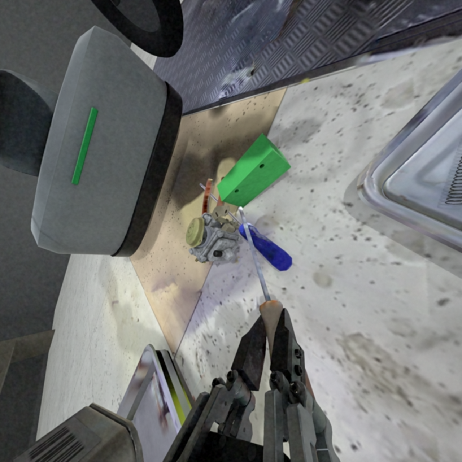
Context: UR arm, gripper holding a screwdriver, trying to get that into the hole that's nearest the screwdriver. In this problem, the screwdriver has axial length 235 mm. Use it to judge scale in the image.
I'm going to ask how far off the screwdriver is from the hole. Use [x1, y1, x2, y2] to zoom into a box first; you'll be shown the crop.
[190, 160, 290, 260]
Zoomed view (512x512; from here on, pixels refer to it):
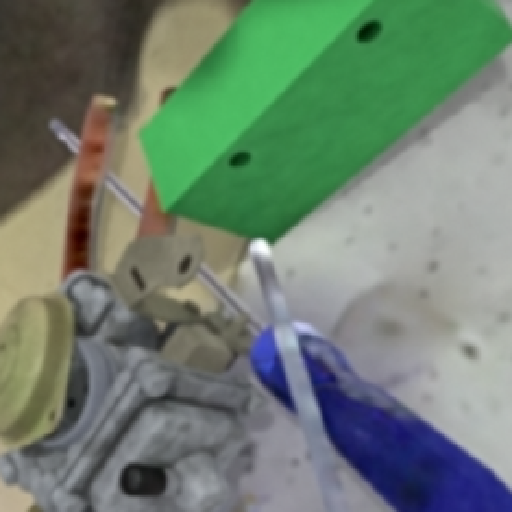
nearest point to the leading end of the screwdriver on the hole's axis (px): (265, 225)

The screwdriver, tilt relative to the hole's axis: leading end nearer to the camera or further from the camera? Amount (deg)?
9 degrees further

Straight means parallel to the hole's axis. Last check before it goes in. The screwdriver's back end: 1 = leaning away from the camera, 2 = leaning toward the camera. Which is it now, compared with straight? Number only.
2
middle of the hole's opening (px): (239, 159)
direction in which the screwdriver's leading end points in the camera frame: [-0.17, -0.83, 0.53]

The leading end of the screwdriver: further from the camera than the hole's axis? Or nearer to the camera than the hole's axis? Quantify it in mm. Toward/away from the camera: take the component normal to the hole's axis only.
8.0 mm further
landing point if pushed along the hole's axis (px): (233, 179)
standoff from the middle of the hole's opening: 25.9 mm

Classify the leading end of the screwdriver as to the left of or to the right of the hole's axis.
left

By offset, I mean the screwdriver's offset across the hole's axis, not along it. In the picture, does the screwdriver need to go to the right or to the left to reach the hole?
It needs to go to the right.

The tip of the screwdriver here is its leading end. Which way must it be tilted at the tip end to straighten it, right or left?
left

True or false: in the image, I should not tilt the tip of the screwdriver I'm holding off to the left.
False
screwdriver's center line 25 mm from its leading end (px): (275, 308)
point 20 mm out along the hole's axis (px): (259, 210)
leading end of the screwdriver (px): (257, 244)
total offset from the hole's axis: 9.0 mm
